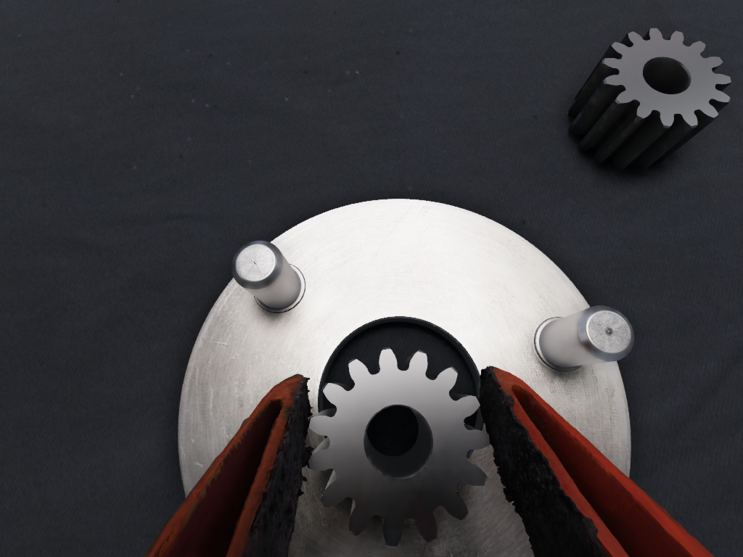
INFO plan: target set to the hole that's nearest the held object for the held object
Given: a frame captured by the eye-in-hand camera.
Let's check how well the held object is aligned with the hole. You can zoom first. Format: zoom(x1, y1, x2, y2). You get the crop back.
zoom(210, 207, 560, 557)
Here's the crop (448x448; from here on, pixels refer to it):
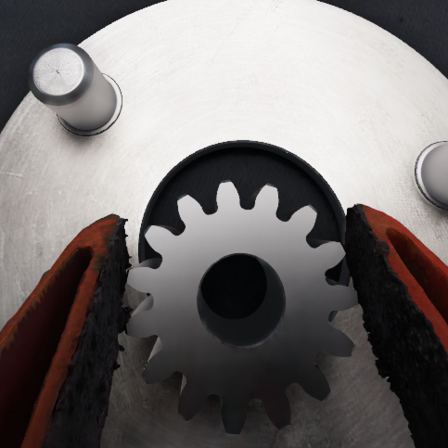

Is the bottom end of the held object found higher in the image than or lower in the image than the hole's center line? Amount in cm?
Lower, 0.82 cm

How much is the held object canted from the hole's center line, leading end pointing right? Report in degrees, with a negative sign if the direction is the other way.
-1
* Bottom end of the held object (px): (233, 283)
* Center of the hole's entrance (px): (244, 245)
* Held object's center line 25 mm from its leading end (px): (241, 299)
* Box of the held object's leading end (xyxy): [142, 189, 325, 386]
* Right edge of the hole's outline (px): (351, 245)
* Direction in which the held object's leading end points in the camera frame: [0.00, 0.27, 0.96]
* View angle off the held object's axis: 7°

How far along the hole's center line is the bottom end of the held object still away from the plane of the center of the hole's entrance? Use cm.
Can't tell exactly when looking along the axis: roughly 0.00 to 0.60 cm. A look from the side would settle it.
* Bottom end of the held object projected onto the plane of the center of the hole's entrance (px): (233, 281)
